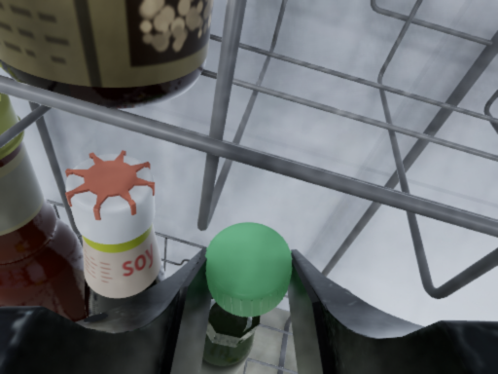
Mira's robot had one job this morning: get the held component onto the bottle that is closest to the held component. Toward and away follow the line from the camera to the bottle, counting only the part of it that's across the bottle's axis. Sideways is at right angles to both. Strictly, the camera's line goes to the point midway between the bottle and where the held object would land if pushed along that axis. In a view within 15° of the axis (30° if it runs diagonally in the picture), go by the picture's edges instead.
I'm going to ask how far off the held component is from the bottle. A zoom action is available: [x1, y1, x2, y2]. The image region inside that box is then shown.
[190, 210, 330, 350]
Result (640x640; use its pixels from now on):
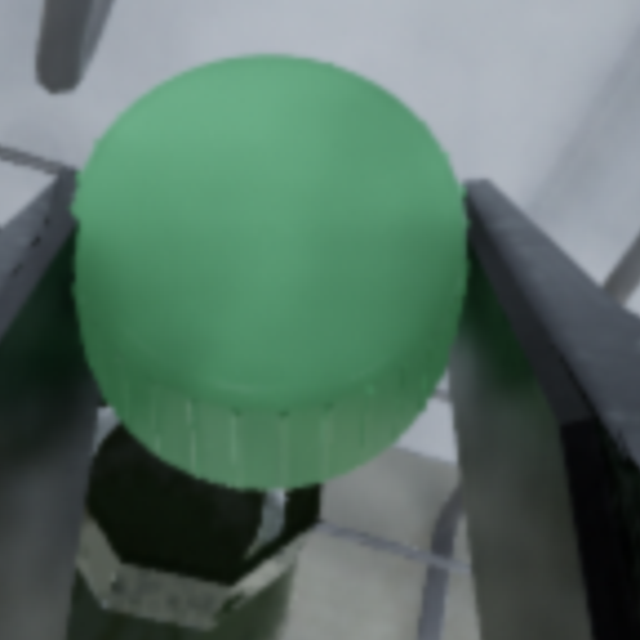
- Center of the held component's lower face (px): (267, 303)
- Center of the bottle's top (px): (201, 439)
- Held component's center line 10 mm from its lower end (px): (268, 251)
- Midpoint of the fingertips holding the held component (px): (270, 168)
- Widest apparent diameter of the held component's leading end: 373 px
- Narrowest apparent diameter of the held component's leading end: 346 px
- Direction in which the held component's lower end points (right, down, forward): [-0.01, 0.70, 0.72]
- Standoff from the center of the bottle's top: 28.3 mm
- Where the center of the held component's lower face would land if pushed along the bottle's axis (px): (217, 424)

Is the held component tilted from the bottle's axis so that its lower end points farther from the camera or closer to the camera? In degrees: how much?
4.2° farther

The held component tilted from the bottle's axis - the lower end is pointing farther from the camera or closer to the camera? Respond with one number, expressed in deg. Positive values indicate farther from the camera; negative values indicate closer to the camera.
4.2

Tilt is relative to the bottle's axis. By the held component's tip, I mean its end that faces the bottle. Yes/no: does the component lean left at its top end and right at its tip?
yes

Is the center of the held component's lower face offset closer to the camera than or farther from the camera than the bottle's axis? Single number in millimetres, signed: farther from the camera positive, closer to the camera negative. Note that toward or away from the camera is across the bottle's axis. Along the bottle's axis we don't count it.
2.4

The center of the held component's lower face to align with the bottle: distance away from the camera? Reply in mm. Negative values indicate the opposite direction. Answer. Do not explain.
-2.4

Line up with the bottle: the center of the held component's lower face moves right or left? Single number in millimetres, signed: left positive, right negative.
1.0

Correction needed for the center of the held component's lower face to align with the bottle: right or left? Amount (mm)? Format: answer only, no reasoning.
1.0 mm left
